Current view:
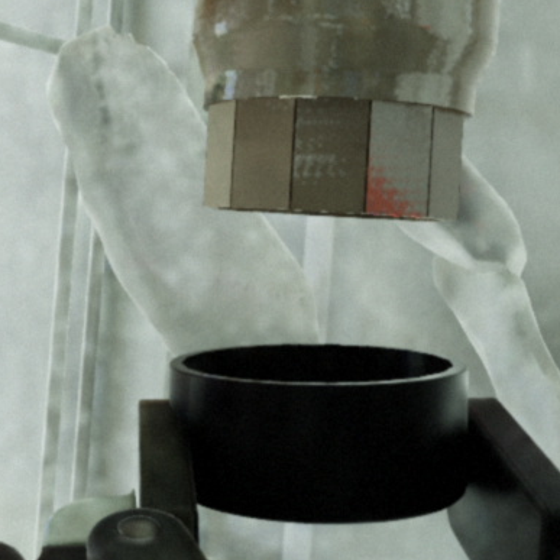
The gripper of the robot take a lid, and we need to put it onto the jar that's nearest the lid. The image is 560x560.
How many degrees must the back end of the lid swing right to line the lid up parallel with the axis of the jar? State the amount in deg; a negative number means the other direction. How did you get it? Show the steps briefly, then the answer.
Leading end at [314, 361]
10 mm back along its center line: [315, 426]
If it were straight, that would be at [310, 426]
The difference has a component of 5.3 px right
At about 6.65 px/mm, that's 5.3 / 6.65 = 0.8 mm
Its back end leans asin(0.8 / 10) = 5° that way, so its leading end points left
So: -5

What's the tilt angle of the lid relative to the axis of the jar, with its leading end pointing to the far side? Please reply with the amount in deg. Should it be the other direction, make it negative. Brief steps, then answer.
If it were straight, the lid would be seen about 97° from end-on
It's seen about 98° from end-on
Its back end leans 98 - 97 = 1° to the far side, so its leading end points to the near side
So: -1

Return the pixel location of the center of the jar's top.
[327, 215]

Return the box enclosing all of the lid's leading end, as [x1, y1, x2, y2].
[169, 343, 467, 385]

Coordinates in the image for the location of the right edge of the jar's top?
[458, 223]

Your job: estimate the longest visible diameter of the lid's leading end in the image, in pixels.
298

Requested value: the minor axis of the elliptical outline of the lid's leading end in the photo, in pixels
42

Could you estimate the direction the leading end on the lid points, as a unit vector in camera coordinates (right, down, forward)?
[-0.02, -1.00, 0.01]

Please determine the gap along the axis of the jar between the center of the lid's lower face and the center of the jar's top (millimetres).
22.5

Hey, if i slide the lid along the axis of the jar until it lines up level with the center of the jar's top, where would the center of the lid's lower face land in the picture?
[323, 214]

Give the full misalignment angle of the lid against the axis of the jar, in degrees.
5
